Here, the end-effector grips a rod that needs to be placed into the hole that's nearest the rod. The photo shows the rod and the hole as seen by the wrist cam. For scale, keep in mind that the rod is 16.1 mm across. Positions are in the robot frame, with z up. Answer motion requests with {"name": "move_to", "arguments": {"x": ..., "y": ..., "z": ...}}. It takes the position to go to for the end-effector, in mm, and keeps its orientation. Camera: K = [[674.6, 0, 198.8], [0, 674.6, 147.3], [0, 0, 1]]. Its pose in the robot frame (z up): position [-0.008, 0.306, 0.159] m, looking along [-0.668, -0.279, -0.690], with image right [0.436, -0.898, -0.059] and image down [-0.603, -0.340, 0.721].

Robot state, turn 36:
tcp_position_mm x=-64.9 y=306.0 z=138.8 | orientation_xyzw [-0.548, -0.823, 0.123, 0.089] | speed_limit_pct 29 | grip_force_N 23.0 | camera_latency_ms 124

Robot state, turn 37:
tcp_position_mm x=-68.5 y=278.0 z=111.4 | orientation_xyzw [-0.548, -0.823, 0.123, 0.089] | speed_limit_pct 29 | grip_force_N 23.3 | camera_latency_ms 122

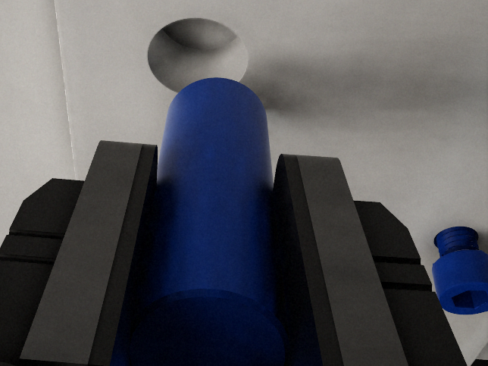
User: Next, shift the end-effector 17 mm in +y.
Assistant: {"name": "move_to", "arguments": {"x": -68.5, "y": 295.0, "z": 111.4}}

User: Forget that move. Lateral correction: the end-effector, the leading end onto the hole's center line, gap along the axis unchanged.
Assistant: {"name": "move_to", "arguments": {"x": -67.5, "y": 282.7, "z": 111.4}}

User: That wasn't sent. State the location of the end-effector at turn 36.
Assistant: x=-64.9 y=306.0 z=138.8
